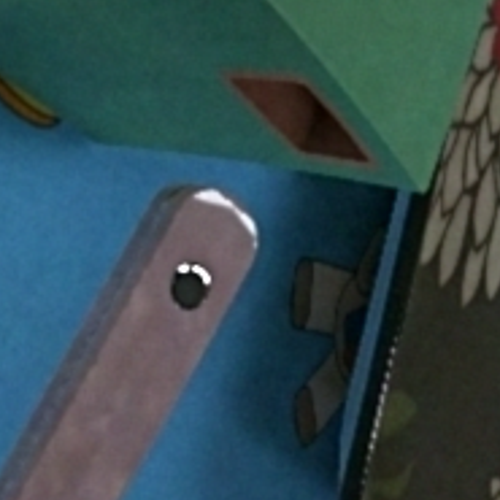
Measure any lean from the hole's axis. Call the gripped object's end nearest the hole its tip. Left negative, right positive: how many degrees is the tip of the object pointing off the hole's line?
6°

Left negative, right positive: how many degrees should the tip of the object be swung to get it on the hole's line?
-6°

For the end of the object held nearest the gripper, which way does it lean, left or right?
left

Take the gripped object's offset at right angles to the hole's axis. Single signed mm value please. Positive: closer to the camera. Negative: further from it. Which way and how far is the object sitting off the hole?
-1

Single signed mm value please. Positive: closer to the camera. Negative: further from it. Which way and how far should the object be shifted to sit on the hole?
1

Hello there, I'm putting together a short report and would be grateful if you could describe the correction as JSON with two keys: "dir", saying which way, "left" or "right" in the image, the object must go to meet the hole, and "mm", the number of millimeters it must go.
{"dir": "right", "mm": 5}
